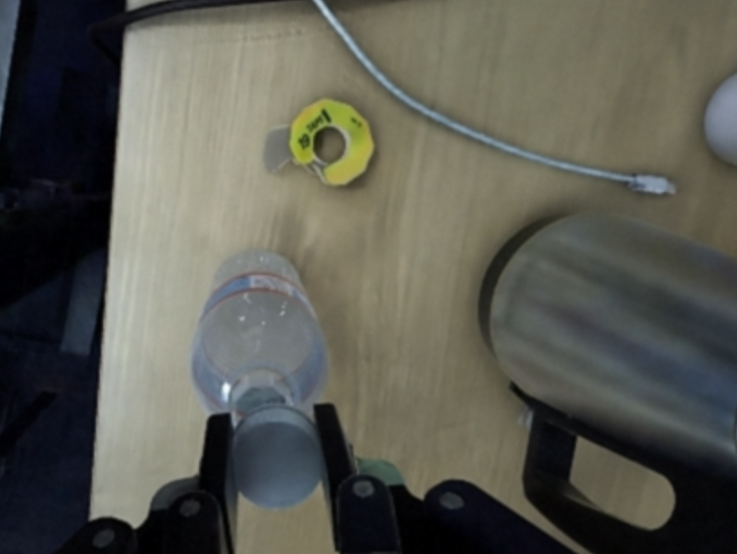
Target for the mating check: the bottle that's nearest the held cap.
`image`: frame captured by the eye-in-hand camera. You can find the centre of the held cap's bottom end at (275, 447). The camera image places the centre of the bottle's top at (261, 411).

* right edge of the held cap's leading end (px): (321, 444)
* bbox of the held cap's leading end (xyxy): [230, 402, 321, 491]
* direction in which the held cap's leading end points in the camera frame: [-0.01, -0.07, 1.00]
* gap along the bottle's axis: 26.0 mm
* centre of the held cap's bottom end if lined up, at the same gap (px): (263, 449)
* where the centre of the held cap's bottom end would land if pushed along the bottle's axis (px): (272, 409)

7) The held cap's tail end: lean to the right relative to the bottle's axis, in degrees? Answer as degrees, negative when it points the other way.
-1

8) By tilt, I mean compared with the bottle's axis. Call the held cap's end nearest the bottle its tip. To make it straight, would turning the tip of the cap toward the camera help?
Yes

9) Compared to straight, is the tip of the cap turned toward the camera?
No
